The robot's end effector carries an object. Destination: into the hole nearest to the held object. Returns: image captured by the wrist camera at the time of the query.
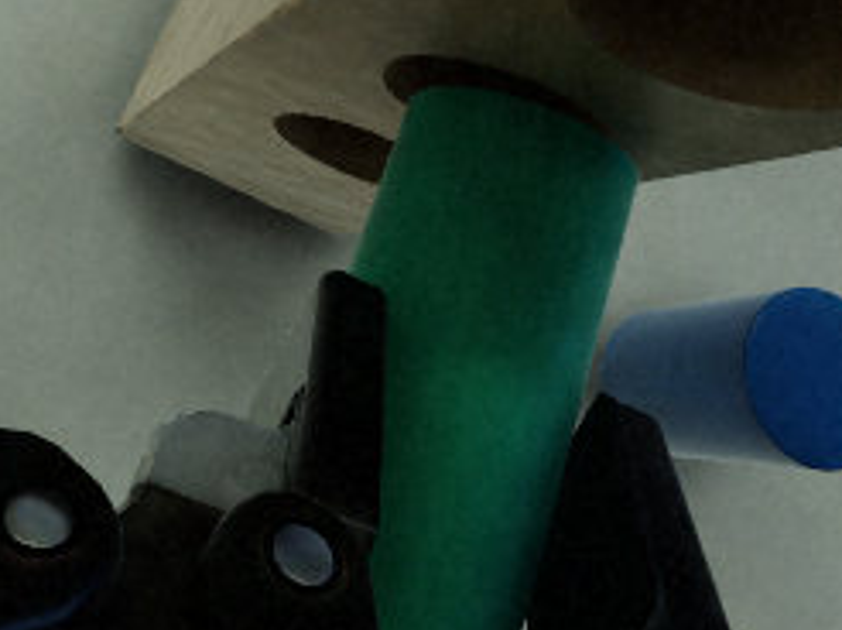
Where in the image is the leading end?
[522, 138]
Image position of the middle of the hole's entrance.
[495, 112]
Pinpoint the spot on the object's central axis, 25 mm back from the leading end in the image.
[459, 339]
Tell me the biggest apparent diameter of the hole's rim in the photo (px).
245 px
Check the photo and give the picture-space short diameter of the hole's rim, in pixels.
78 px
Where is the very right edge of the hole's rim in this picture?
[613, 152]
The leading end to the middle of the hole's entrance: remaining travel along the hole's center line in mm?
2.6 mm
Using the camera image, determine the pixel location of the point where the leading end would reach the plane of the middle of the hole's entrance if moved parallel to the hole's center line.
[528, 118]
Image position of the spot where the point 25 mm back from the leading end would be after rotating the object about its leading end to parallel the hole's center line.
[461, 340]
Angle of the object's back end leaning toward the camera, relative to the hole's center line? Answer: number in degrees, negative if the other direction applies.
-1
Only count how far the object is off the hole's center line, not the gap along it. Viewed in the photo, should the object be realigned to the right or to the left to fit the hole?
Left
